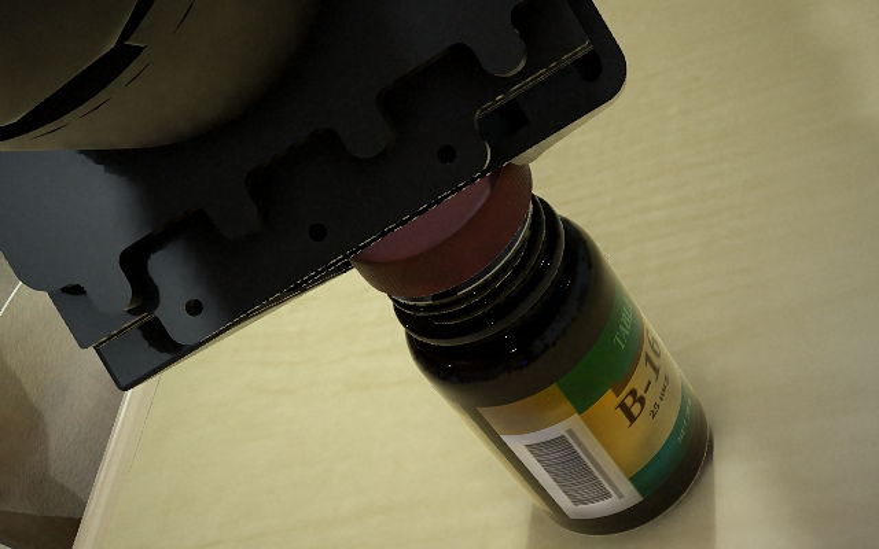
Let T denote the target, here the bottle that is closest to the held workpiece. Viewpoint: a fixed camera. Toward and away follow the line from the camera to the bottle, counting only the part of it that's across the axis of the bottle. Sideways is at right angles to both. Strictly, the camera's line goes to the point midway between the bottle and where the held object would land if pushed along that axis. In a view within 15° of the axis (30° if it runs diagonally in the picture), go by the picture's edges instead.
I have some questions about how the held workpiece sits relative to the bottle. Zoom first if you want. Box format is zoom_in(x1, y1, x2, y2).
zoom_in(280, 40, 620, 380)
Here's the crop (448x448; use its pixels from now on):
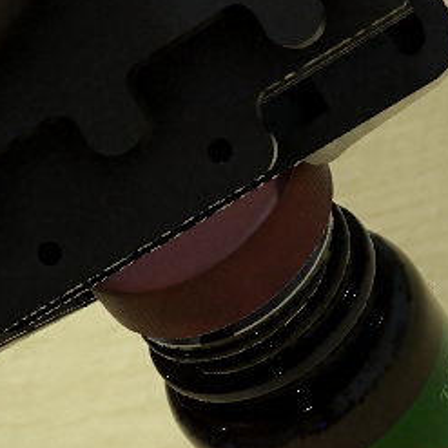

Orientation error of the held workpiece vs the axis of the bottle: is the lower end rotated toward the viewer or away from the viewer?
Away

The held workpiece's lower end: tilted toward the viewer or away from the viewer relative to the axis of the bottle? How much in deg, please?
Away, 4.1°

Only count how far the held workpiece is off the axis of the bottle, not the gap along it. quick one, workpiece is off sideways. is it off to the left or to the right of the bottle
to the right

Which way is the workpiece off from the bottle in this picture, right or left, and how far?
Right, 0.6 mm
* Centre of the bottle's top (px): (224, 250)
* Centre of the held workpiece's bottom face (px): (213, 229)
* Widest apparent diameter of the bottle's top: 234 px
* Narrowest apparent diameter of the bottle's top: 142 px
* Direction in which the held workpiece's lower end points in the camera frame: [0.47, 0.56, 0.68]
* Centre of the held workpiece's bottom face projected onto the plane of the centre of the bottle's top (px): (226, 247)
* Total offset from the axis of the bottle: 0.7 mm
